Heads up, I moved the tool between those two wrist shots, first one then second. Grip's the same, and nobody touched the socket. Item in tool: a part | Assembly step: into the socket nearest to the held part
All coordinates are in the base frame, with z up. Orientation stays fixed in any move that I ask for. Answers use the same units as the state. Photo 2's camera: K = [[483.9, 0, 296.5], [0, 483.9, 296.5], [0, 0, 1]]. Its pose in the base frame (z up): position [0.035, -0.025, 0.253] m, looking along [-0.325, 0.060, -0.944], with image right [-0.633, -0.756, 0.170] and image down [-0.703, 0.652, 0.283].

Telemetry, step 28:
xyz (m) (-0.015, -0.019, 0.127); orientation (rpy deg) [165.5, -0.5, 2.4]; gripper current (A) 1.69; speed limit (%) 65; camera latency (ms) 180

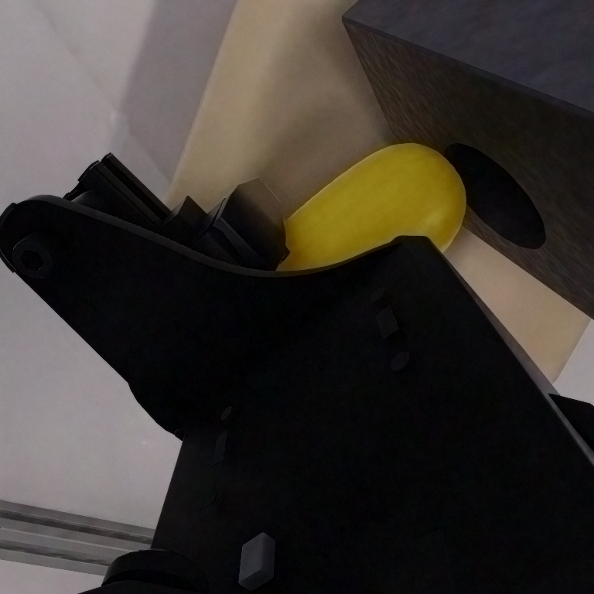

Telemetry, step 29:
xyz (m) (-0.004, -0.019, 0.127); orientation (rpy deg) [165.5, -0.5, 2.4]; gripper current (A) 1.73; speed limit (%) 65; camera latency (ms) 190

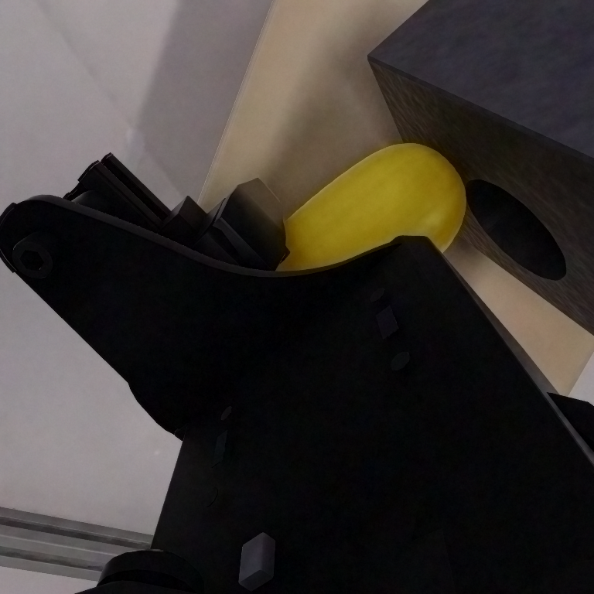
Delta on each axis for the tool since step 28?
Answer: (0.011, 0.000, 0.000)
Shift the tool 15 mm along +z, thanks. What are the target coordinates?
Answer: (-0.004, -0.019, 0.142)
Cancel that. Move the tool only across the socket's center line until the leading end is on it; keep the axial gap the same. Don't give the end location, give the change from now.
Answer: (-0.020, 0.000, 0.008)
